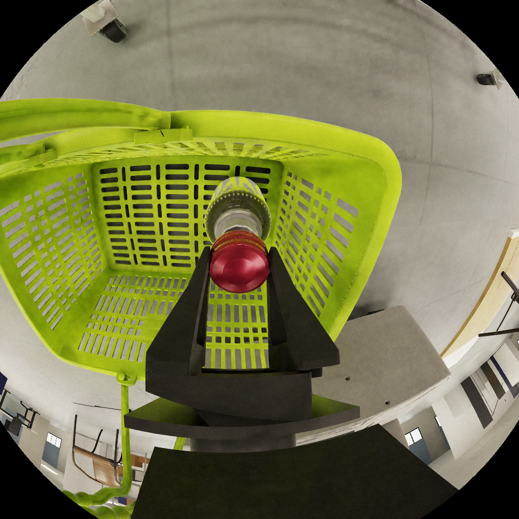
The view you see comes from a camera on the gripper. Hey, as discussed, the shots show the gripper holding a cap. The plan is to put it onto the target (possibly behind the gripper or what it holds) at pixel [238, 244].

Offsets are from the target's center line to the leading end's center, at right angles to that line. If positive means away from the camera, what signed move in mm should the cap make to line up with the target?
+4.6 mm
